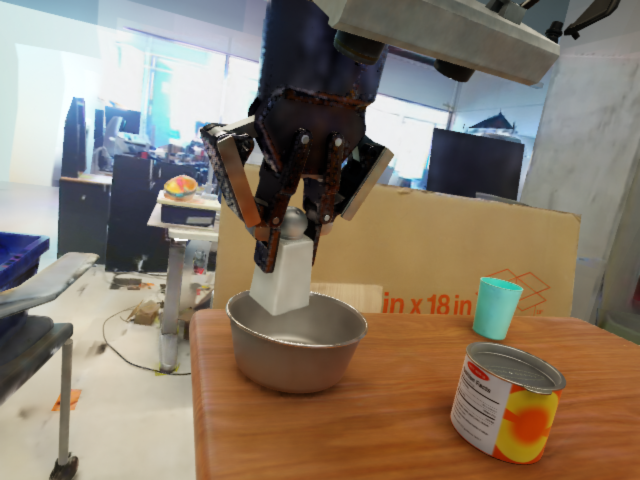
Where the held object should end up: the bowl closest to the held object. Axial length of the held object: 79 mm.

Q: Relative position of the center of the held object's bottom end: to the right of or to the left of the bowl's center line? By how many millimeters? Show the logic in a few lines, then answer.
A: Lower end at (278, 300), bowl at (298, 311)
Gap along the axis ≈ 11.5 mm
Pushed straight in, it lands at (276, 313)
Its miss has a component of 21.1 px to the left
Scale that way ≈ 1.22 px/mm
Offset = 21.1 / 1.22 = 17.3 mm
=> left, 17.3 mm
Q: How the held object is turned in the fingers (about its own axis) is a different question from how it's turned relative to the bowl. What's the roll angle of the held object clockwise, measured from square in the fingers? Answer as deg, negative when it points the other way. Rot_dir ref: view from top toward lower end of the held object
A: -8
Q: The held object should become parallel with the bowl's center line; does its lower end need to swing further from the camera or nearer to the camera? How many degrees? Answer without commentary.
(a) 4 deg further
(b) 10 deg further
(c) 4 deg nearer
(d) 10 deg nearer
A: d
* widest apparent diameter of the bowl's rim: 137 px
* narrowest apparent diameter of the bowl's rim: 52 px
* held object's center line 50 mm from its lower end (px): (287, 243)
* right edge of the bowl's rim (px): (365, 321)
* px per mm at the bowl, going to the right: 1.2
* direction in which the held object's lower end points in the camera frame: [-0.16, 0.92, 0.36]
